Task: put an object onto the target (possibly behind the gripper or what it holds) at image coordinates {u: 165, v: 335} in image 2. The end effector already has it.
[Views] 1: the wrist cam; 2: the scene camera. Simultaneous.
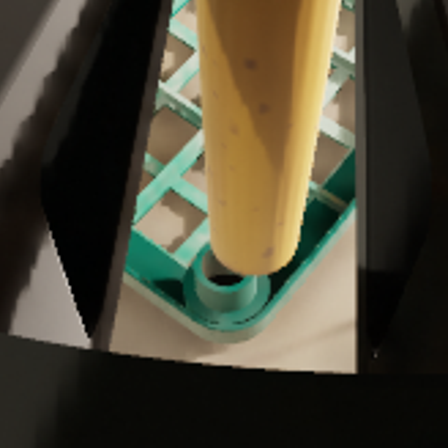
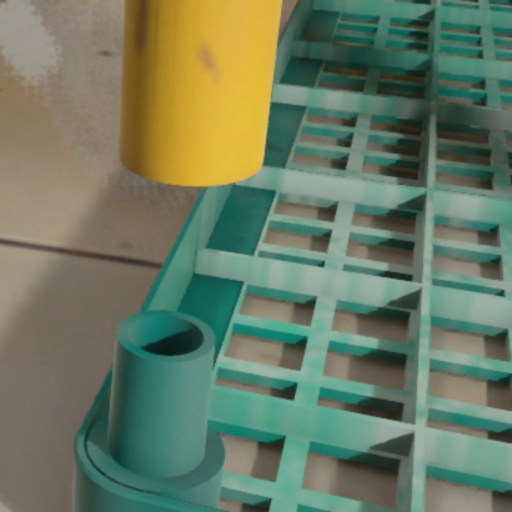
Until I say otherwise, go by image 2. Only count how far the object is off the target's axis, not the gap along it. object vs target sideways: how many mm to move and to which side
1 mm, left

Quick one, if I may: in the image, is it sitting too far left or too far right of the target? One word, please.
right

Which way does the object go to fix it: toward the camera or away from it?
Away from the camera, 7 mm.
